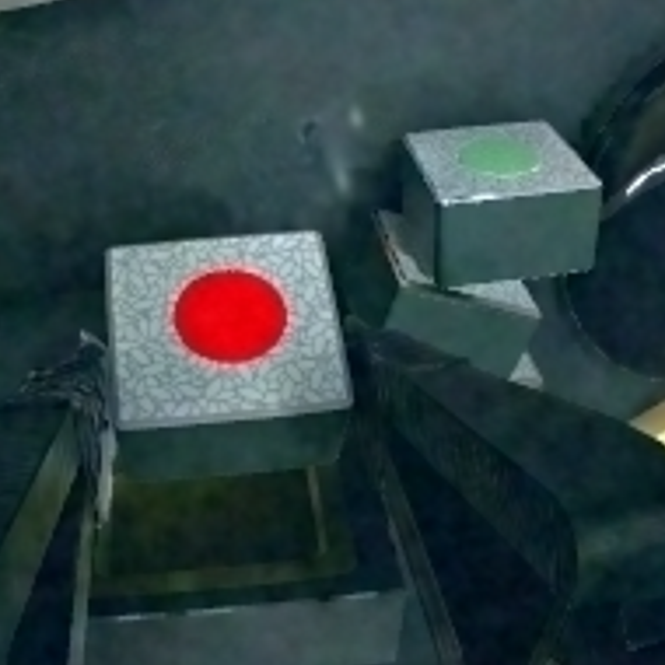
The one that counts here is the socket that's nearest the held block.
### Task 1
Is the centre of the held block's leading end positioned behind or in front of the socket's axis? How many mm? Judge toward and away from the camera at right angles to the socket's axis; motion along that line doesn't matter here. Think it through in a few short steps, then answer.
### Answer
Leading end at (222, 388), socket at (207, 485)
Gap along the axis ≈ 13.5 mm
Pushed straight in, it lands at (227, 442)
Its miss has a component of 41.3 px away from the viewer
Scale that way ≈ 3.7 px/mm
Offset = 41.3 / 3.7 = 11.2 mm
Answer: behind, 11.2 mm

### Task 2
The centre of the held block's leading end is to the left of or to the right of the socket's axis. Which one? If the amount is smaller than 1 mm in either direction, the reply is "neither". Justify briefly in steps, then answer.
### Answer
Leading end at (222, 388), socket at (207, 485)
Gap along the axis ≈ 13.5 mm
Pushed straight in, it lands at (227, 442)
Its miss has a component of 23.9 px to the right
Scale that way ≈ 5.3 px/mm
Offset = 23.9 / 5.3 = 4.5 mm
Answer: right

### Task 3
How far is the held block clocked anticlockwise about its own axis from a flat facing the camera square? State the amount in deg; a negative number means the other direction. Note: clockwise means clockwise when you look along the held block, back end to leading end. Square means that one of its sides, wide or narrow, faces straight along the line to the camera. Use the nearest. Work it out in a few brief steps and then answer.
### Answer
Across its leading end, its midline runs from (118, 397) to (325, 380)
Square to the camera, that would run from (118, 384) to (326, 392)
So it's rolled about 8° anticlockwise
Answer: 8

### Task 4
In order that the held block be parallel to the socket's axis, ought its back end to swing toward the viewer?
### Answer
no

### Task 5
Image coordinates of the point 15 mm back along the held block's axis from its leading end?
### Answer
(224, 341)

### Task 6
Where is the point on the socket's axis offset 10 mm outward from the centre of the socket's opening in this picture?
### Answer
(203, 446)

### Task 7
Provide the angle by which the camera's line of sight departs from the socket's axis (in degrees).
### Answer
44°

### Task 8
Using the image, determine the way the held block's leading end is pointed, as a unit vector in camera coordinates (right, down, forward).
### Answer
[0.01, 0.53, 0.85]
